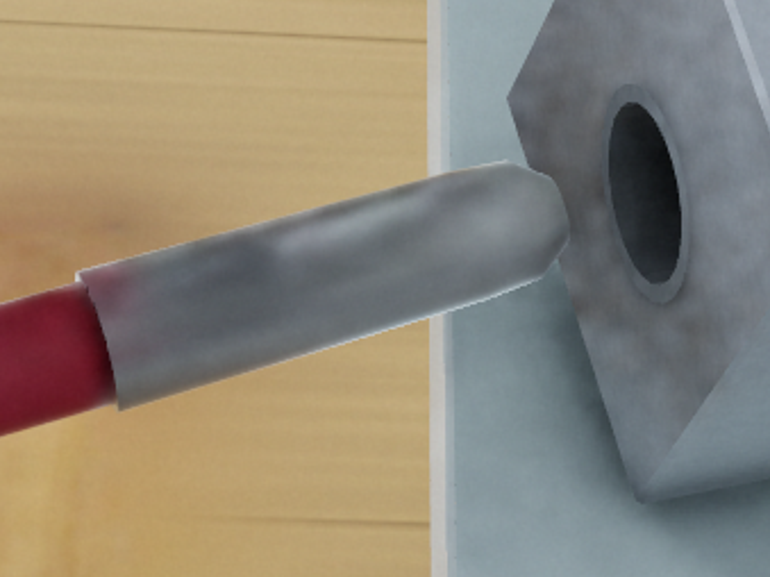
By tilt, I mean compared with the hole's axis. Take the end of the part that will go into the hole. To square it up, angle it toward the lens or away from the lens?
Away from the lens
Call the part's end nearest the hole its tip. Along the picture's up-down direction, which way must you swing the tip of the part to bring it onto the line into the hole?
Downward
